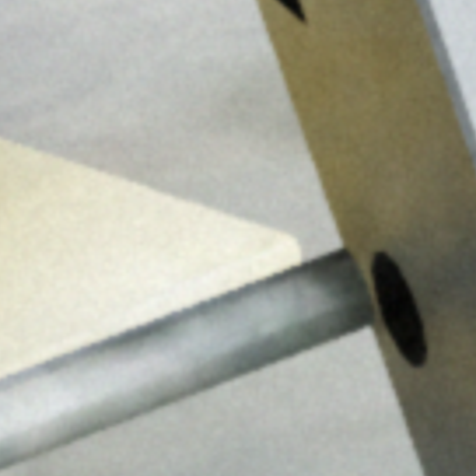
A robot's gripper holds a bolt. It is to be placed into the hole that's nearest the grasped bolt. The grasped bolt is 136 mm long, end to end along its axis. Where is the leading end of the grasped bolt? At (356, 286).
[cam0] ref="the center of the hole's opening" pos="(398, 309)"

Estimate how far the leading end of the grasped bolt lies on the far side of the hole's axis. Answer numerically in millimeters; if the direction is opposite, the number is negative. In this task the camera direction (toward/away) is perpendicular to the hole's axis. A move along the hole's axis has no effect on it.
1.7
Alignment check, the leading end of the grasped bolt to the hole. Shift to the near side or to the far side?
Near side
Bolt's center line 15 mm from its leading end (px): (153, 365)
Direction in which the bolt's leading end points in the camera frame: [0.91, -0.36, 0.21]
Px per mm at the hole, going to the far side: 4.3
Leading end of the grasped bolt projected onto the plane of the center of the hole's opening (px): (379, 278)
